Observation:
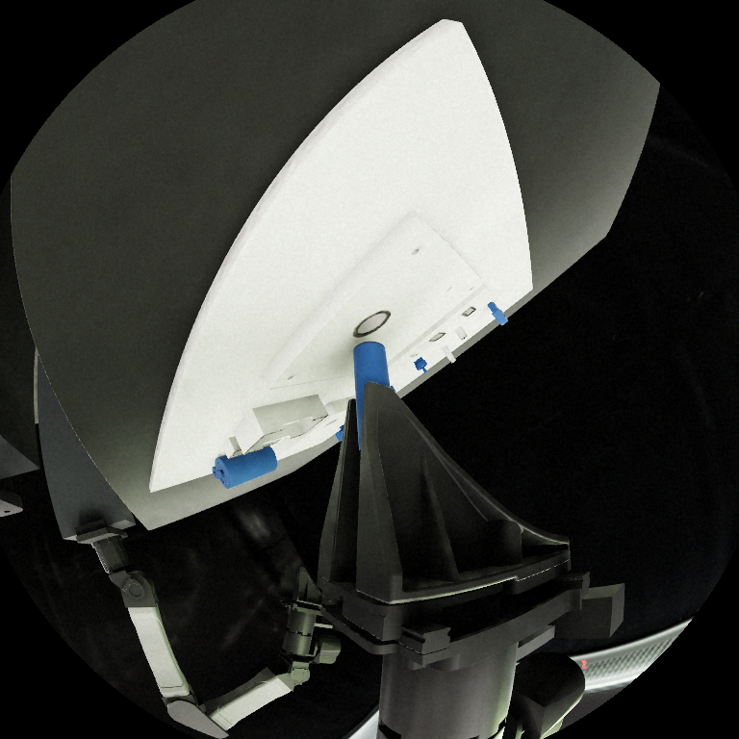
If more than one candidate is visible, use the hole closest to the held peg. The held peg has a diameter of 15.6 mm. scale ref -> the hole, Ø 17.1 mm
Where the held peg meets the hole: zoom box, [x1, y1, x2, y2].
[290, 300, 400, 410]
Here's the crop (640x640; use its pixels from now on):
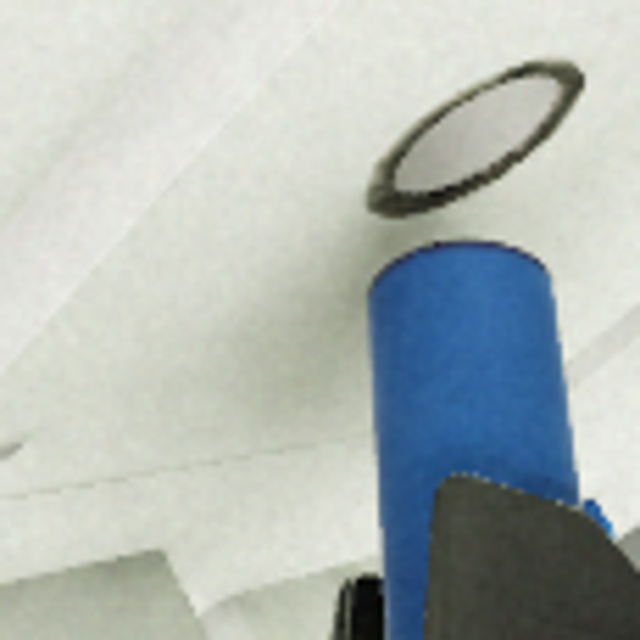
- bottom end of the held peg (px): (459, 291)
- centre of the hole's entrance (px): (479, 139)
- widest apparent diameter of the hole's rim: 196 px
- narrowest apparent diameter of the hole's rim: 72 px
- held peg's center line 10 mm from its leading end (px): (469, 395)
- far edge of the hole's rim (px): (495, 170)
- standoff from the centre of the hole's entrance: 12.2 mm
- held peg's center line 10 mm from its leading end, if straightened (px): (521, 391)
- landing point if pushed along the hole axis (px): (388, 175)
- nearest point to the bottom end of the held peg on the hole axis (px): (551, 251)
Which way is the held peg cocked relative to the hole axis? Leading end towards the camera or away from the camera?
away
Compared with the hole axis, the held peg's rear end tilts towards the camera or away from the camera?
towards
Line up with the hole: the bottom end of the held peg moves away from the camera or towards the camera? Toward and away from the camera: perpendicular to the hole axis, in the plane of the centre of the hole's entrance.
away
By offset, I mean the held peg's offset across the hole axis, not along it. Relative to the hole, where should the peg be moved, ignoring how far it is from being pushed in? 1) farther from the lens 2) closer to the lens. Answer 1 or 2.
1
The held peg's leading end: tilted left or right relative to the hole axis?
right
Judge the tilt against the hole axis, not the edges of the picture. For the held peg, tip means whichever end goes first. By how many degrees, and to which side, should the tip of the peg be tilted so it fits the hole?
21° to the left
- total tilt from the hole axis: 29°
